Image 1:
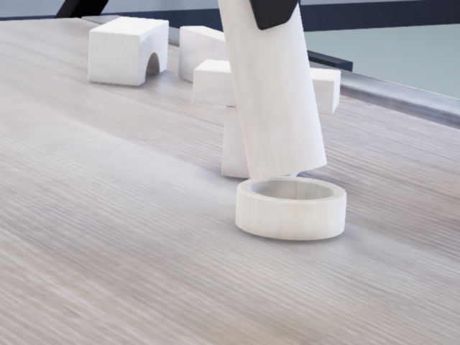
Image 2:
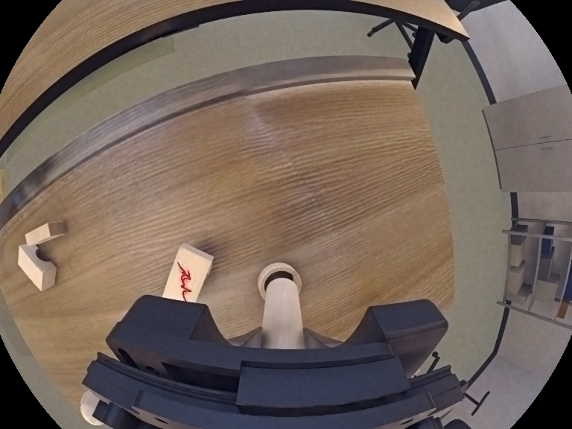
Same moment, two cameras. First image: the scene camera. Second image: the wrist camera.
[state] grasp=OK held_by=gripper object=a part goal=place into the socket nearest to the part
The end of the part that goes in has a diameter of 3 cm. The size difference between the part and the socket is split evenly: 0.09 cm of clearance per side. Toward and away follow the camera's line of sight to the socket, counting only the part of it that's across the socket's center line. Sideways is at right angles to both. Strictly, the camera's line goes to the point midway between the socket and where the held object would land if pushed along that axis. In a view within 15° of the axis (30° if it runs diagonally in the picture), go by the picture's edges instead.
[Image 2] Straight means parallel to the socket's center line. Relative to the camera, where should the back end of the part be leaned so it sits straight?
Toward the camera
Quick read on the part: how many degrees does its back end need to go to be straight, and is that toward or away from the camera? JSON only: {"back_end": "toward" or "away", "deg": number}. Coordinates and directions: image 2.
{"back_end": "toward", "deg": 5}
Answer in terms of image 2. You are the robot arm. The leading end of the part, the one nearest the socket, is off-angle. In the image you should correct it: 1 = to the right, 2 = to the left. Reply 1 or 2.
2
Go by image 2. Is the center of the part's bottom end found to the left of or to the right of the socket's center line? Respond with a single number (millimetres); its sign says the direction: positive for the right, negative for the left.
-1
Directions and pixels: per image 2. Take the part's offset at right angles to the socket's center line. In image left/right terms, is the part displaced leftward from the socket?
Yes
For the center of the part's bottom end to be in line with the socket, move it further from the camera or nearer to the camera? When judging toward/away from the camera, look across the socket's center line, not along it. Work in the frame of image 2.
nearer
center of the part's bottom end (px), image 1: (288, 170)
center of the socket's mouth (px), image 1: (292, 188)
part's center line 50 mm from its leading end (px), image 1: (264, 42)
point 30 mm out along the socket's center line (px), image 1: (296, 112)
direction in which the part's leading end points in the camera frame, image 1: [0.18, 0.98, 0.09]
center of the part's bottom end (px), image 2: (282, 291)
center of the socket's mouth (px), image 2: (280, 286)
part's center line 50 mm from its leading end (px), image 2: (282, 327)
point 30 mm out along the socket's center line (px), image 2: (287, 299)
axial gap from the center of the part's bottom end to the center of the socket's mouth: 7 mm
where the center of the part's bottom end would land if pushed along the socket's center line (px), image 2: (280, 288)
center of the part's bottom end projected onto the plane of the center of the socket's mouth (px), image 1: (287, 188)
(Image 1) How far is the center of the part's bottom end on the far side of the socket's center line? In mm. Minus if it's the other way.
0
